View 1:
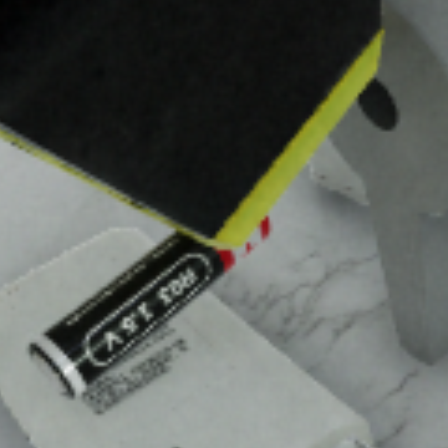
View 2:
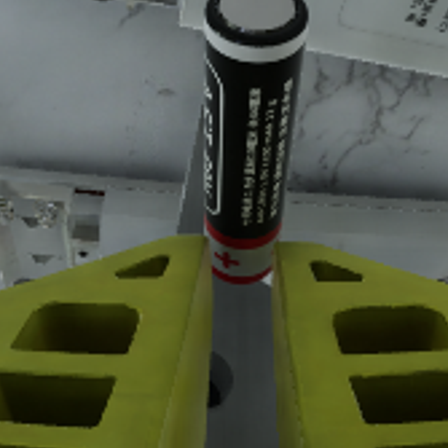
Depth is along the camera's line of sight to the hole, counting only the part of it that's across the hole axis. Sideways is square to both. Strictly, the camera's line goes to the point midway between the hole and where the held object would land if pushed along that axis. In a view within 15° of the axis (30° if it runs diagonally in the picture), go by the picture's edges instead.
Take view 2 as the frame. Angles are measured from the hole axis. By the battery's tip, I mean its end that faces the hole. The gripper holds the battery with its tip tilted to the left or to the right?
The tip is tilted to the right.
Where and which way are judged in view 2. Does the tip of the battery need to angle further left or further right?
Further left
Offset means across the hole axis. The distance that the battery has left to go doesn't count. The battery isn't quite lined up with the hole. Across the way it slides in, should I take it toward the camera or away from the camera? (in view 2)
toward
